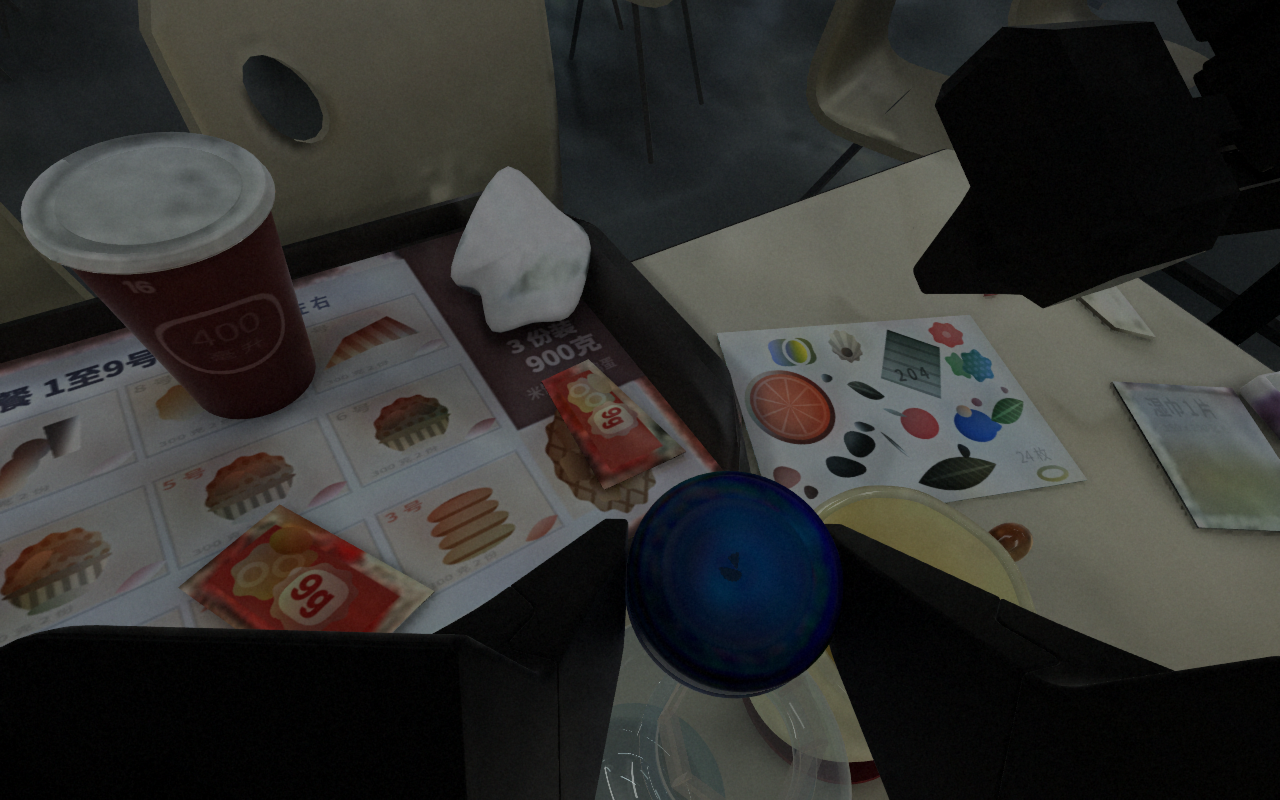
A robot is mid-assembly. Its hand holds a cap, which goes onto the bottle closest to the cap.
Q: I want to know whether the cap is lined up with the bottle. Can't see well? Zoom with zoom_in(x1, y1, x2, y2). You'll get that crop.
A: zoom_in(410, 230, 980, 800)
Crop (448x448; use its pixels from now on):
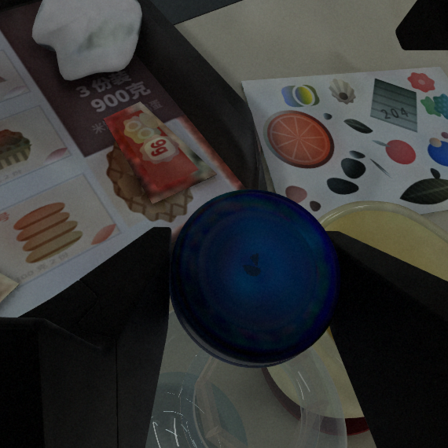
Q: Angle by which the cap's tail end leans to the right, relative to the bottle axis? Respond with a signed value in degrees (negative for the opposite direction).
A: -7
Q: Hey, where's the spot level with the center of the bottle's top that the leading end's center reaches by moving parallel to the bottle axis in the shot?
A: (231, 304)
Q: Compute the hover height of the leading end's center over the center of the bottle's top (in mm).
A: 14.2 mm
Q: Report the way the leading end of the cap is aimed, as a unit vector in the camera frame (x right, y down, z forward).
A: [-0.01, 0.46, 0.89]
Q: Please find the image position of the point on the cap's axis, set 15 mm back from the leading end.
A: (256, 268)
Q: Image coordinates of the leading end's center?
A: (246, 283)
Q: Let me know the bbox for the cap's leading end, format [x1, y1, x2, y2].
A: [169, 209, 322, 367]
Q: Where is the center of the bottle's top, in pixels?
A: (265, 388)
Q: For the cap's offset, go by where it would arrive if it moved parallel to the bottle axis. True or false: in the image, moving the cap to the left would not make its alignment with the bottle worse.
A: False
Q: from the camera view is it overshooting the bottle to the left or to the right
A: to the left
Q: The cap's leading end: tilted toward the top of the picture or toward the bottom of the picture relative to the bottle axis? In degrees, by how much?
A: up, 10°
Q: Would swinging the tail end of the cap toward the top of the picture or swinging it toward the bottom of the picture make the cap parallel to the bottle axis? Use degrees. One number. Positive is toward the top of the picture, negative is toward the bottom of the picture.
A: +10
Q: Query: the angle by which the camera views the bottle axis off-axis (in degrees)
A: 19°
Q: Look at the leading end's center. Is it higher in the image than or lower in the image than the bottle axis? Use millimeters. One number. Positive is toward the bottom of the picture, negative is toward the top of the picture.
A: -17.7
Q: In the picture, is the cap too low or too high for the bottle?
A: It's too high in the picture.
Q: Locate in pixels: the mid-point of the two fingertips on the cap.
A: (234, 252)
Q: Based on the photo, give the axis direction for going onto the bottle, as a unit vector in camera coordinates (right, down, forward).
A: [-0.13, 0.59, 0.79]
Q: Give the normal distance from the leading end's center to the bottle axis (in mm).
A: 18.8 mm
